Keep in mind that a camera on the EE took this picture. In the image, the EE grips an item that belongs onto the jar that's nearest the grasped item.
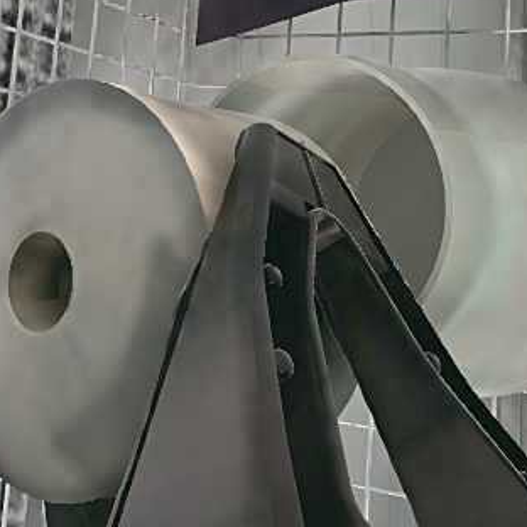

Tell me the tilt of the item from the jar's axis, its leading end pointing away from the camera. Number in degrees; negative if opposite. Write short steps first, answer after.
If it were straight, the item would be seen about 30° from end-on
It's seen about 39° from end-on
Its rear end leans 39 - 30 = 9° away from the camera, so its leading end points toward the camera
Final answer: -9

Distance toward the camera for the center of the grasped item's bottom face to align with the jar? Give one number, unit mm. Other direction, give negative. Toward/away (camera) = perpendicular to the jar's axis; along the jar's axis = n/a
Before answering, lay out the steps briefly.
Leading end at [229, 285], jar at [300, 204]
Gap along the axis ≈ 6.5 mm
Pushed straight on, it lands at [251, 285]
Its miss has a component of 44.0 px away from the camera
Scale that way ≈ 5.94 px/mm
Offset = 44.0 / 5.94 = 7.4 mm
Final answer: 7.4

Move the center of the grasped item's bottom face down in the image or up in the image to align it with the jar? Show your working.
Leading end at [229, 285], jar at [300, 204]
Gap along the axis ≈ 6.5 mm
Pushed straight on, it lands at [251, 285]
Its miss has a component of 84.7 px down in the image
Scale that way ≈ 6.79 px/mm
Offset = 84.7 / 6.79 = 12.5 mm
Final answer: up
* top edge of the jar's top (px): [309, 50]
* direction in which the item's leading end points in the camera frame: [0.68, 0.18, 0.72]
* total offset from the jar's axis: 14.5 mm
